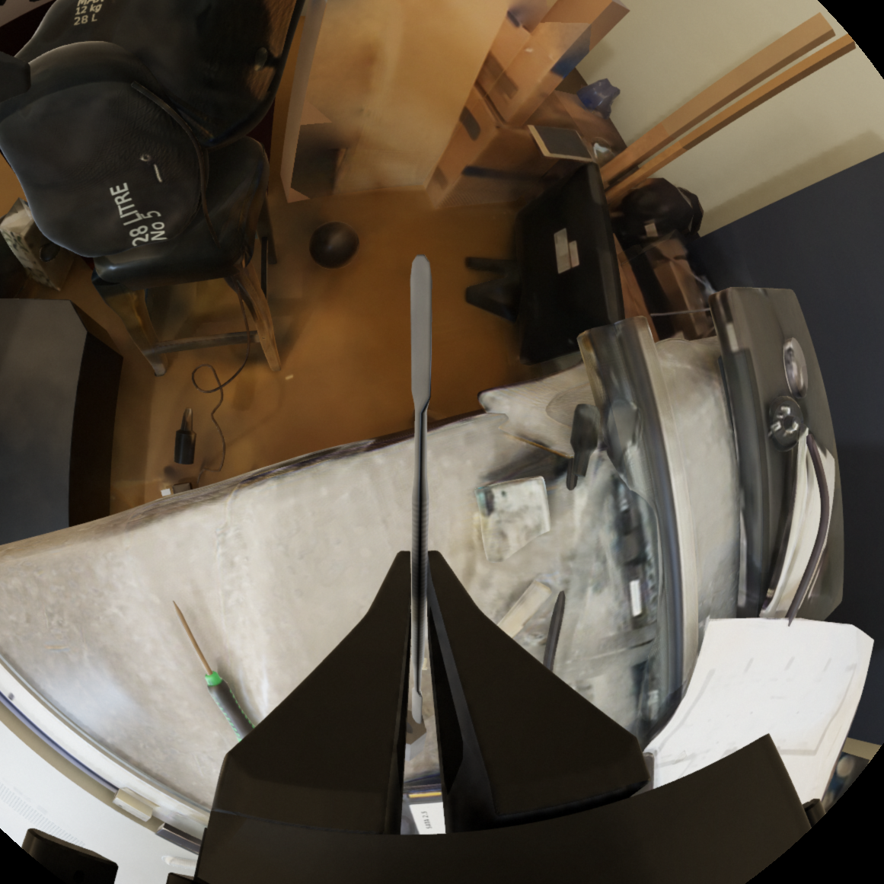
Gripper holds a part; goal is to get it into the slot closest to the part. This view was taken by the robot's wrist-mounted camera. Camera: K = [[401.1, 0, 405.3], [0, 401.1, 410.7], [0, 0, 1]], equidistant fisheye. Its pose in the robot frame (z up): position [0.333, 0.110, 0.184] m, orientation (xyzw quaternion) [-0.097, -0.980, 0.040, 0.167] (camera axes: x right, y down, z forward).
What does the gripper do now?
Swing the part's rear end 7.7° towards the camera, pivoting on its leading end. Move the part 4.4 mm left and 1.8 mm towards the camera. Then push it straight in.
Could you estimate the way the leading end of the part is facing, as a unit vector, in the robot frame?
[0.04, 0.90, -0.44]
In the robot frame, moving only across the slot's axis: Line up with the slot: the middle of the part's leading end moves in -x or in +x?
+x
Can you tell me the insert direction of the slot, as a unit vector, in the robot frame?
[0.00, 0.83, -0.55]
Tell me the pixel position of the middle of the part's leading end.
(416, 721)
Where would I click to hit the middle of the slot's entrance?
(406, 726)
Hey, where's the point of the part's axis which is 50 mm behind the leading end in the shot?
(417, 665)
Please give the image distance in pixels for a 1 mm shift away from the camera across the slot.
2.0
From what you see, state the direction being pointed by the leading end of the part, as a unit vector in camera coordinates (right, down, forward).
[0.01, 0.93, 0.36]
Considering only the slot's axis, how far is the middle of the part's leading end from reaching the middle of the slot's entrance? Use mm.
2.2 mm
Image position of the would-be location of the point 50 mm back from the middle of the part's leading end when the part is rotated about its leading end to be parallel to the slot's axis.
(420, 681)
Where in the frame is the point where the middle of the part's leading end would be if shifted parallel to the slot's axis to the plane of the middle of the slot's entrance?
(416, 723)
